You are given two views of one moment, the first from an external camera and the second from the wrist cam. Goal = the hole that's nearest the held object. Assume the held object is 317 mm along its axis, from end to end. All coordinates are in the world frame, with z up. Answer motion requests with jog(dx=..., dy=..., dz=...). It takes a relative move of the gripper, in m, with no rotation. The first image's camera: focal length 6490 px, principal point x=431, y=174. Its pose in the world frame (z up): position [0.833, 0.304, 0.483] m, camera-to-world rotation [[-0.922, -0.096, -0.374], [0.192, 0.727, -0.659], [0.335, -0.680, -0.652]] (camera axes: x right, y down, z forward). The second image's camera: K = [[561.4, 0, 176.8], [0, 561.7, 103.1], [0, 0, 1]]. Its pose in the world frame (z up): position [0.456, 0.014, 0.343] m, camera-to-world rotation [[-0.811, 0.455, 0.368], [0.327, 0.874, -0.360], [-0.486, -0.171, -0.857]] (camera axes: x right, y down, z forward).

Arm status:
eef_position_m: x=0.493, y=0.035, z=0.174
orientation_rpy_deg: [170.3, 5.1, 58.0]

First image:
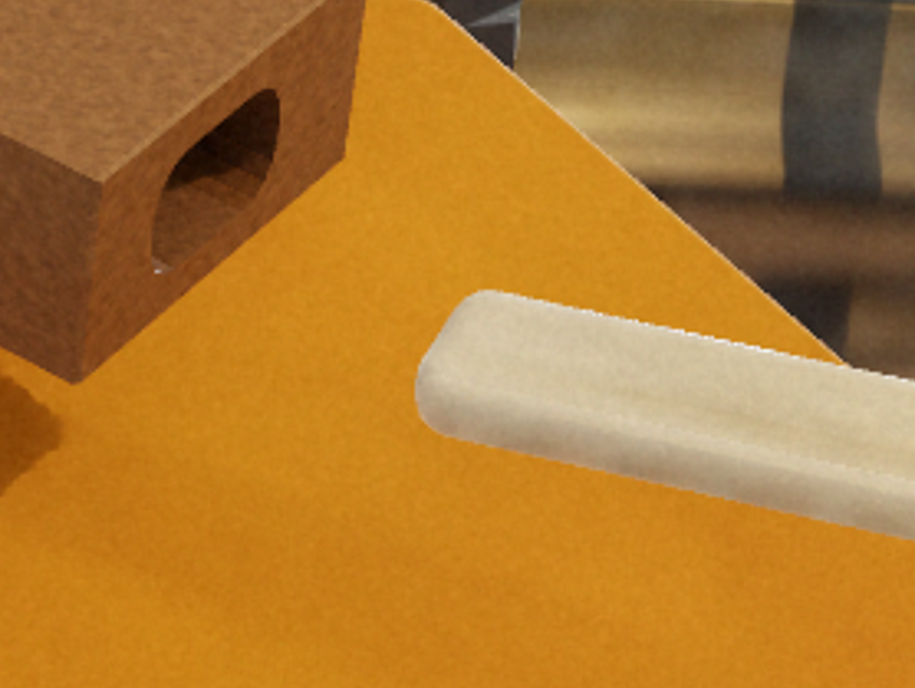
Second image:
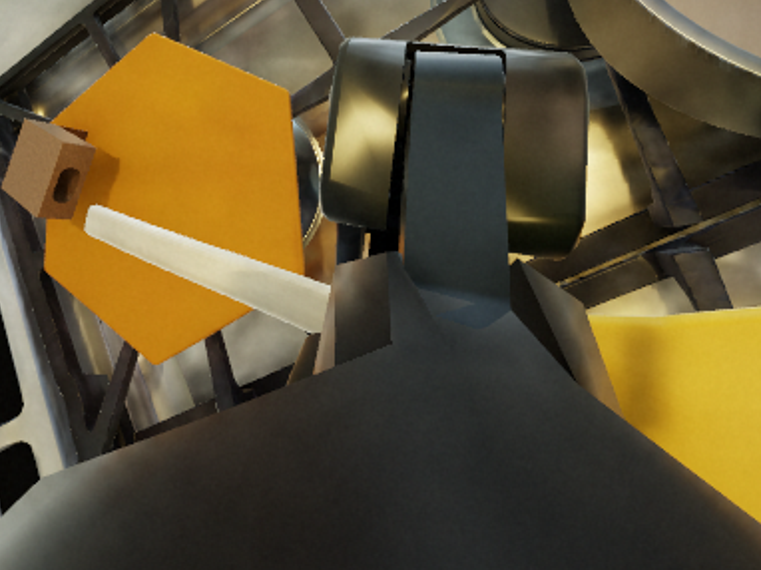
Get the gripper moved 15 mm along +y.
jog(dx=0.000, dy=0.015, dz=0.000)
